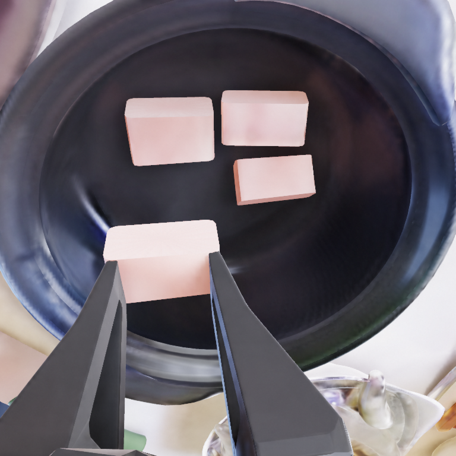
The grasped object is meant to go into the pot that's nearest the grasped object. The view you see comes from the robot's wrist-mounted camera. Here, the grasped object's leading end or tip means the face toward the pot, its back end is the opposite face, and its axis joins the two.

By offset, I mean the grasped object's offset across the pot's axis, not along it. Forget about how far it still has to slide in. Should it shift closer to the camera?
No
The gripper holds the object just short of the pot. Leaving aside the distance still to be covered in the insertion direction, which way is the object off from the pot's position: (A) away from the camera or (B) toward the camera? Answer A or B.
B
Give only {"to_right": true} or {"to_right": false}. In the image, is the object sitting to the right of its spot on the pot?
{"to_right": false}
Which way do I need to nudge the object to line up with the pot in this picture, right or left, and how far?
Right, 25.3 mm
